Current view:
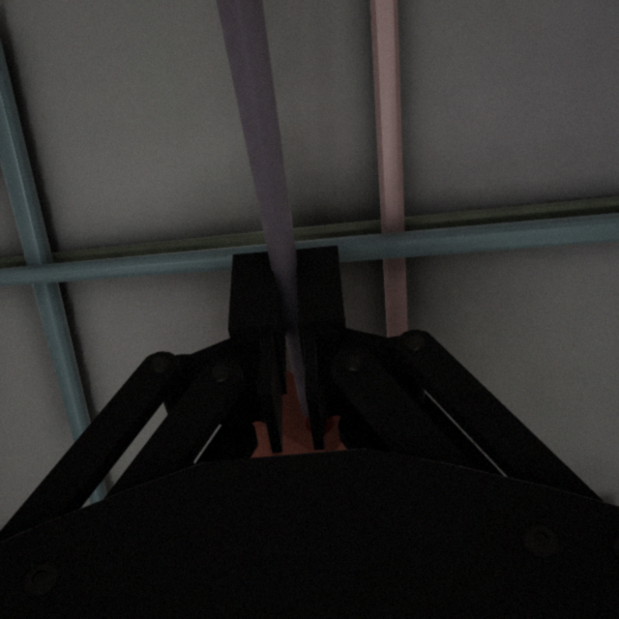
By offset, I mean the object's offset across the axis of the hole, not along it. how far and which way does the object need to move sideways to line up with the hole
2.1 mm right
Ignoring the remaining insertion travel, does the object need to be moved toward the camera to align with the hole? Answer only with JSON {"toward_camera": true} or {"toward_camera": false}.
{"toward_camera": true}
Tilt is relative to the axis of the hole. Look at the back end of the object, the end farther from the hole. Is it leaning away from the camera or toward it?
Away
